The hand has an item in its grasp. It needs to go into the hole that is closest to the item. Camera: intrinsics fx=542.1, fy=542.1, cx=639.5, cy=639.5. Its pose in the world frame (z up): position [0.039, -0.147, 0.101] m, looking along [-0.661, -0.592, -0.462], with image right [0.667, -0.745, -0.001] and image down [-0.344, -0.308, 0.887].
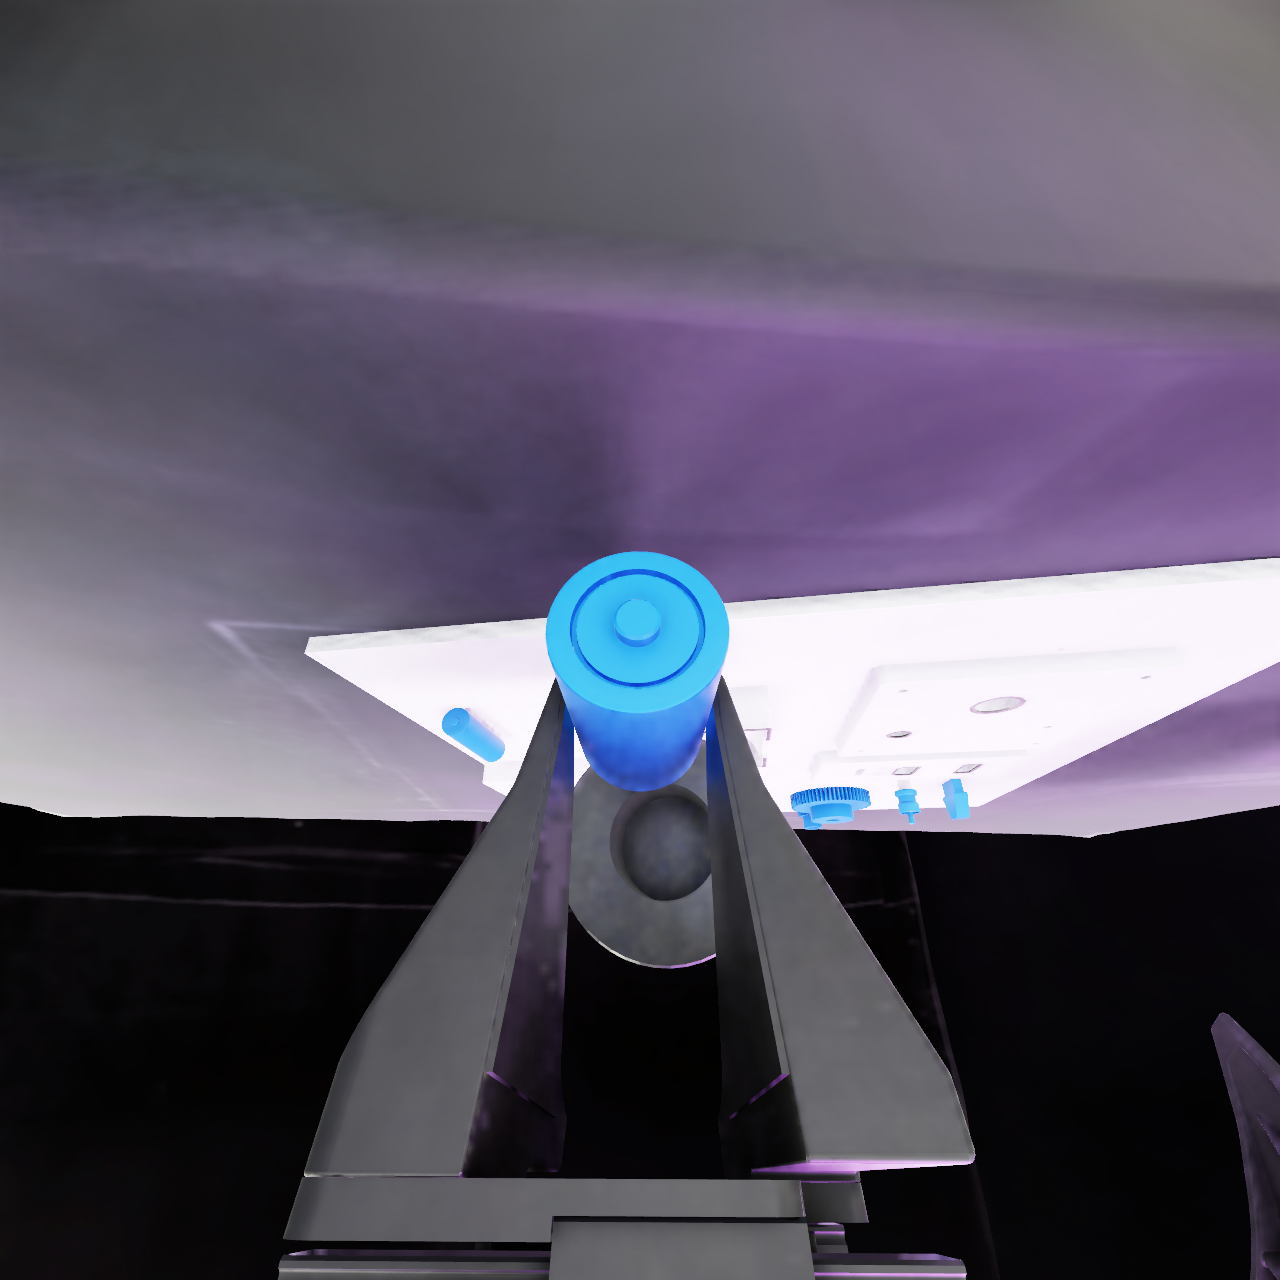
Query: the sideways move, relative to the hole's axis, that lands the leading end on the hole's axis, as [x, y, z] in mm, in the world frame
[0.9, -0.7, 23.1]

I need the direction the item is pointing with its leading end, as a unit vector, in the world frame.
[-0.74, -0.68, 0.01]

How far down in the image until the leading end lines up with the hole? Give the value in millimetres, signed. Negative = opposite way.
23

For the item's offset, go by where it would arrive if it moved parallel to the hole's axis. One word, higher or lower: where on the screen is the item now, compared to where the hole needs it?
higher

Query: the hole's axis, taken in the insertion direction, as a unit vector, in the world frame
[-0.63, -0.78, 0.00]

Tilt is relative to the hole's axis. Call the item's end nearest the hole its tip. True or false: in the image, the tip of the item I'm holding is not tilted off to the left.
False

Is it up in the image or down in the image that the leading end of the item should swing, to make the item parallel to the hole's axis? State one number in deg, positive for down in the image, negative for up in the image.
0
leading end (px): (640, 730)
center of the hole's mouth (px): (663, 839)
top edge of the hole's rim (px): (662, 783)
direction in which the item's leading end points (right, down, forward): [0.01, 0.47, 0.88]
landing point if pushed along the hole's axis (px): (658, 765)
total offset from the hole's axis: 23 mm
